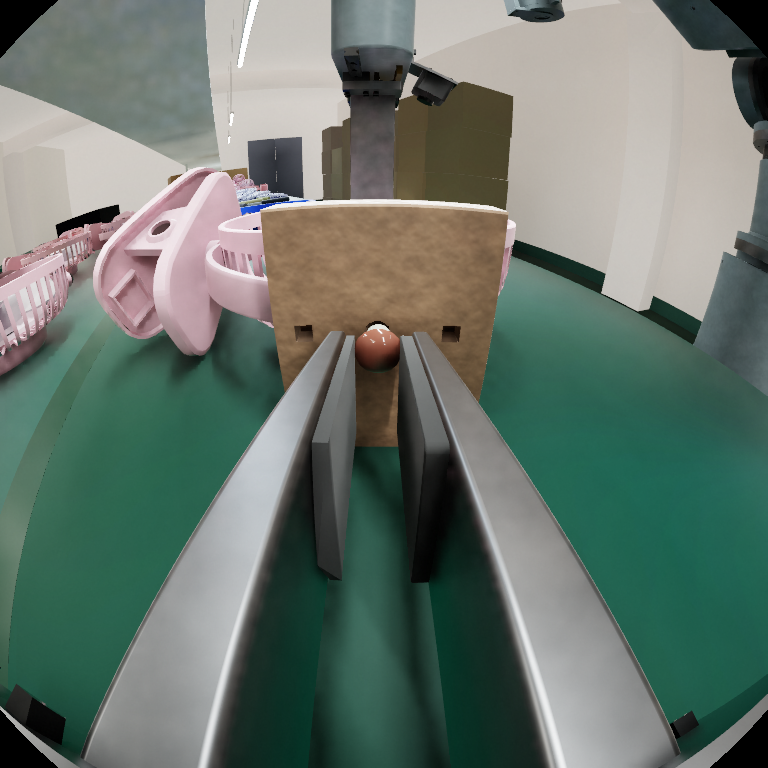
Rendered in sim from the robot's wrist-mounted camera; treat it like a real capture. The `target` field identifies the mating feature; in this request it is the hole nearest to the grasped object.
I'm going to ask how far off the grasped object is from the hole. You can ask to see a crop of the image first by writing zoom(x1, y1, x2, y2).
zoom(330, 290, 430, 390)
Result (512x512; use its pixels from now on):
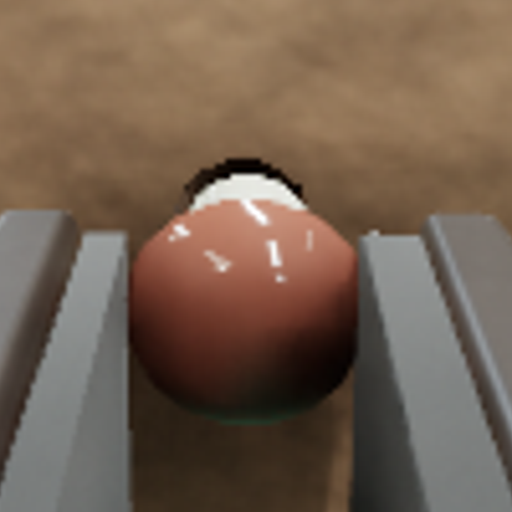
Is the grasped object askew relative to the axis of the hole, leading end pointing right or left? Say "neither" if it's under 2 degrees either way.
neither
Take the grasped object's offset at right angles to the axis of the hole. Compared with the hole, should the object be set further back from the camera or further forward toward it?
Further back
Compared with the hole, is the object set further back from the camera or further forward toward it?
Further forward
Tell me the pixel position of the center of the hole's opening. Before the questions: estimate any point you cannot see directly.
(242,221)
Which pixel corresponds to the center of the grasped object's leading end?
(247,231)
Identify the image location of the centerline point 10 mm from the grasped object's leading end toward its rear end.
(247,320)
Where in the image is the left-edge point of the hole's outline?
(173,220)
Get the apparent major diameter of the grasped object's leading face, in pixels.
124
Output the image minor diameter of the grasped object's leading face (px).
109
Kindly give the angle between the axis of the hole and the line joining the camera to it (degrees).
26
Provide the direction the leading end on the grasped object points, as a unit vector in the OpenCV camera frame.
[-0.01, -0.57, 0.82]
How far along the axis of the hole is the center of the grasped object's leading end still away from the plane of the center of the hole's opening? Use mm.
4.3 mm
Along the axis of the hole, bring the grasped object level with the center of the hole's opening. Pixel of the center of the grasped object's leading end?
(248,197)
